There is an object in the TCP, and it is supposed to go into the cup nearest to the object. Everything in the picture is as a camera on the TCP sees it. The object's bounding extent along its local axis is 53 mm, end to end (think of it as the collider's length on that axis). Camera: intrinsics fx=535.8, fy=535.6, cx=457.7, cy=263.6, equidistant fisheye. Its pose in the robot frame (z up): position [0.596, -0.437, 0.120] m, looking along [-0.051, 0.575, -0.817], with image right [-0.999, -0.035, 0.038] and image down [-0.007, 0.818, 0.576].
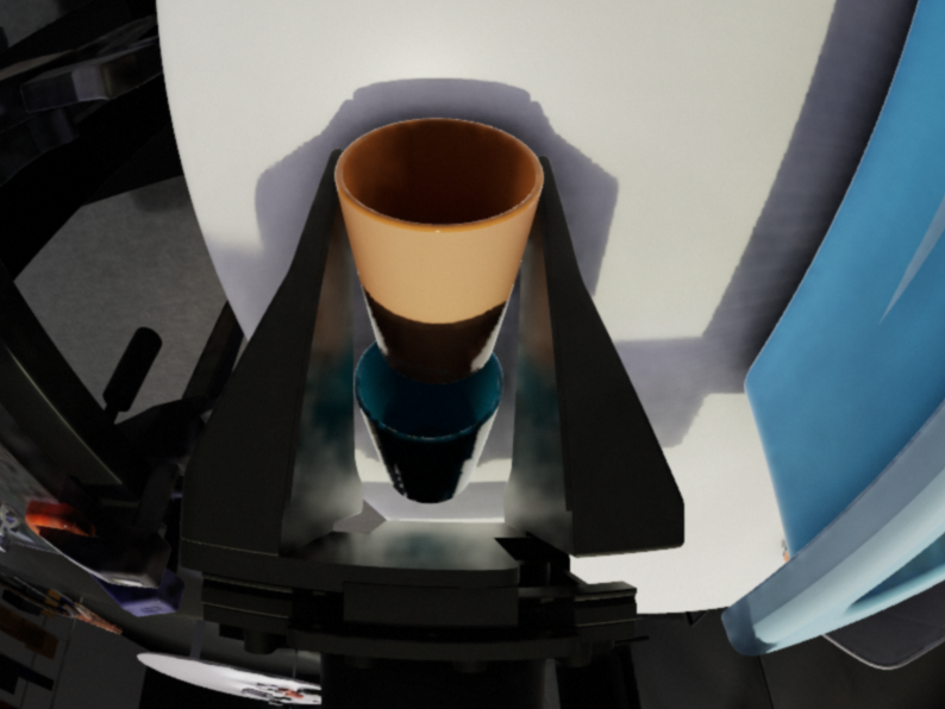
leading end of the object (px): (436, 338)
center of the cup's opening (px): (428, 377)
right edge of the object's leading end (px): (494, 339)
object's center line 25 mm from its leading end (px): (437, 268)
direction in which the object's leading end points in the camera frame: [-0.04, 0.74, 0.67]
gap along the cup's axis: 11.6 mm
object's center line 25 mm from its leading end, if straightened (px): (437, 266)
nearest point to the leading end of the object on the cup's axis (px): (428, 350)
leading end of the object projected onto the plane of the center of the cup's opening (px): (435, 366)
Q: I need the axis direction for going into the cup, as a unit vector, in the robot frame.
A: [0.00, 1.00, -0.10]
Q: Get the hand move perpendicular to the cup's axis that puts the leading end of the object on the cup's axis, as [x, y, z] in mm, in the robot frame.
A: [1.9, 0.4, 3.8]
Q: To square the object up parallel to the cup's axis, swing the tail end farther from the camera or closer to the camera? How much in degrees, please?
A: 1 deg farther
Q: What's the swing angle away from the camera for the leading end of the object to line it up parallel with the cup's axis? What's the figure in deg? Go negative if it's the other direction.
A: -1
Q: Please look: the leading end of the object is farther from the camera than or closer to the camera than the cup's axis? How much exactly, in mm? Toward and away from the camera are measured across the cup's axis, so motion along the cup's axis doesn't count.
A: 3.8 mm farther
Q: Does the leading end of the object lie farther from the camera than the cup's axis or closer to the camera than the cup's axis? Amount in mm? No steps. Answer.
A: 3.8 mm farther
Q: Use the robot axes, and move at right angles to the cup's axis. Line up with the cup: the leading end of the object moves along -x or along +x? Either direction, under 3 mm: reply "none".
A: none
